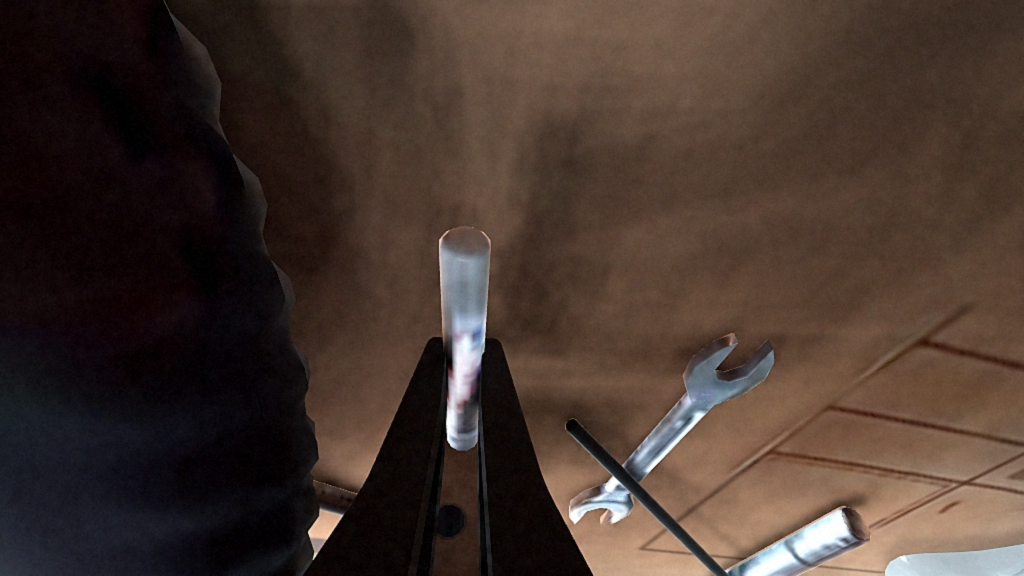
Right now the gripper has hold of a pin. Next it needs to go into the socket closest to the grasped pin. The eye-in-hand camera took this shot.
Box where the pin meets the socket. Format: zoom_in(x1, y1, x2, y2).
zoom_in(340, 270, 610, 540)
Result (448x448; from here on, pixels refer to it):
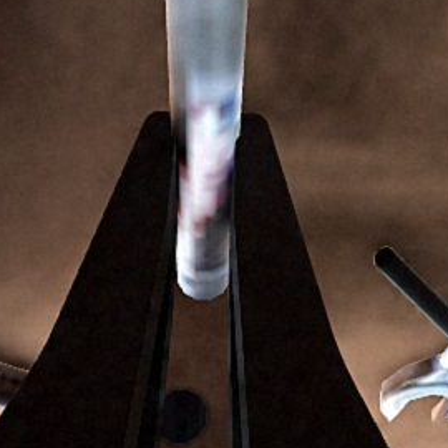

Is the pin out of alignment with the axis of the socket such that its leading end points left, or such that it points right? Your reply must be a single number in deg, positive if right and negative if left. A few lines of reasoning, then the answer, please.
Leading end at [204, 277]
50 mm back along its center line: [206, 53]
If it were straight, that would be at [218, 16]
The difference has a component of 11.3 px left
At about 10.17 px/mm, that's 11.3 / 10.17 = 1.1 mm
Its tail end leans asin(1.1 / 50) = 1° that way, so its leading end points right
Final answer: 1

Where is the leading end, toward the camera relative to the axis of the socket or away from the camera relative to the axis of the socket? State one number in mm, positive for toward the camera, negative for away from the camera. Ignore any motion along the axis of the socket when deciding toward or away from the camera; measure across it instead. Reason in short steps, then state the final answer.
Leading end at [204, 277], socket at [180, 416]
Gap along the axis ≈ 25.4 mm
Pushed straight in, it lands at [199, 361]
Its miss has a component of 55.0 px away from the camera
Scale that way ≈ 6.32 px/mm
Offset = 55.0 / 6.32 = 8.7 mm
Final answer: -8.7

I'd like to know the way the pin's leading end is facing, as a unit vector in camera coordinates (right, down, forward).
[-0.08, 0.65, 0.75]

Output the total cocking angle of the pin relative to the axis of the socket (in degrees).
6°
